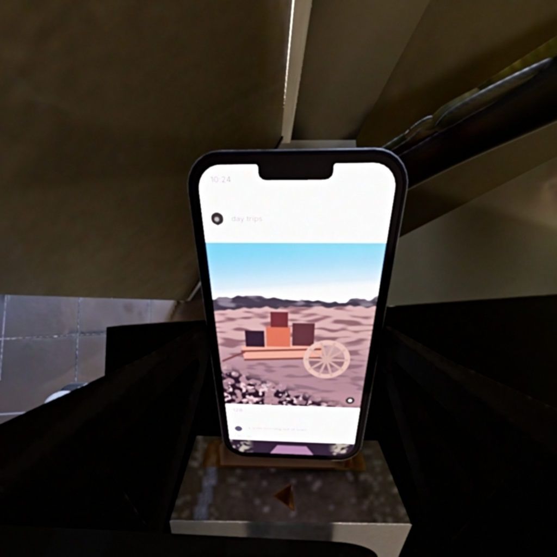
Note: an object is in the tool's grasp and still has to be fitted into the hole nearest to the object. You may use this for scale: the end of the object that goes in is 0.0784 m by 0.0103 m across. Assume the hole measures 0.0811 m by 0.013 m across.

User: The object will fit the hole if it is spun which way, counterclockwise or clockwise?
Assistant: counterclockwise
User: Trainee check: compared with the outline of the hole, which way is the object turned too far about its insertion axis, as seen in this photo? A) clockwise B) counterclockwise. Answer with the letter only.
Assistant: A
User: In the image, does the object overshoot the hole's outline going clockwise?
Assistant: Yes.
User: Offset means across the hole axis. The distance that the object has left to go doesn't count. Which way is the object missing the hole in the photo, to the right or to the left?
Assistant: It's missing it to the right.
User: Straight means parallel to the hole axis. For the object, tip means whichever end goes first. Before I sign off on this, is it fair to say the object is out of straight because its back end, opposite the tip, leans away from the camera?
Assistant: No
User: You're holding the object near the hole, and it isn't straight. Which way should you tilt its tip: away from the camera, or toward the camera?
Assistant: toward
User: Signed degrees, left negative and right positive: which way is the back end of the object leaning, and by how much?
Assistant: -4°
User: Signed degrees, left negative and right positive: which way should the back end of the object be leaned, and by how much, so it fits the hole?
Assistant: +4°
